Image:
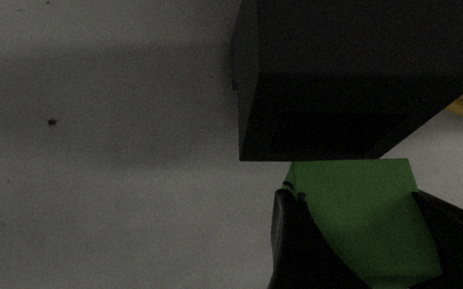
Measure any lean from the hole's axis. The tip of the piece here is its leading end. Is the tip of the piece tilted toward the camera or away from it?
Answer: away
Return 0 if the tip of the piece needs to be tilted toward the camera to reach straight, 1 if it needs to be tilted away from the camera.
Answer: 0
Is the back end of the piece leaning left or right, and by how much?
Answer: Right, 6°
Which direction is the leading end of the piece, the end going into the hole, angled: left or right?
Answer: left
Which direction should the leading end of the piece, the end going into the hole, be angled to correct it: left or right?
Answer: right
